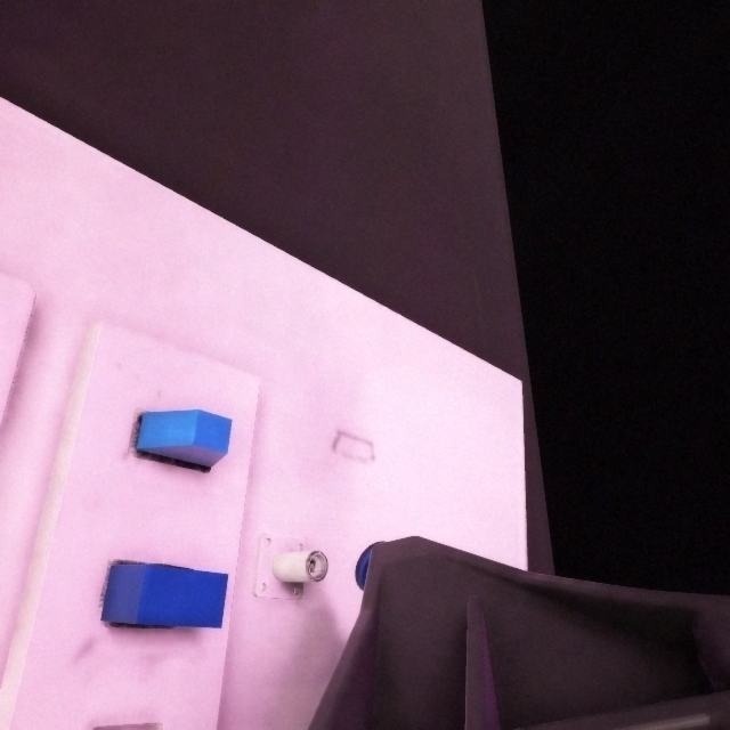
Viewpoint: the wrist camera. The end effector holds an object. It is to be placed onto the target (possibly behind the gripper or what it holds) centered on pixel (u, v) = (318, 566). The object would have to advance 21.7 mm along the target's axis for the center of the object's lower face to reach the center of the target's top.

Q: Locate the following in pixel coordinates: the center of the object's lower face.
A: [376, 566]

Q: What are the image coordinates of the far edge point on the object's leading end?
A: [396, 567]

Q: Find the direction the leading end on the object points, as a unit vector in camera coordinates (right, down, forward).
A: [-0.57, -0.12, 0.81]

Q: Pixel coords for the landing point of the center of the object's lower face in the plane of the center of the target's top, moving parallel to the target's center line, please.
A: [318, 567]

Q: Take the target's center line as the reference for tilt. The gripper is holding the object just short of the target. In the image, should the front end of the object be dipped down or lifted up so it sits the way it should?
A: down

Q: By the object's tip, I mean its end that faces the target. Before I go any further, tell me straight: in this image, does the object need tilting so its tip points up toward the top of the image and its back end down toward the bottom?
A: No

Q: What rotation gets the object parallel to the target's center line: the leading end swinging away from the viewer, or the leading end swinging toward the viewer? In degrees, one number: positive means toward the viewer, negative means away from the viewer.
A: +9

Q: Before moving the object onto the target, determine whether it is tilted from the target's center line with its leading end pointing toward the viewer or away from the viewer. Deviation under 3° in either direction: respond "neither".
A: Away
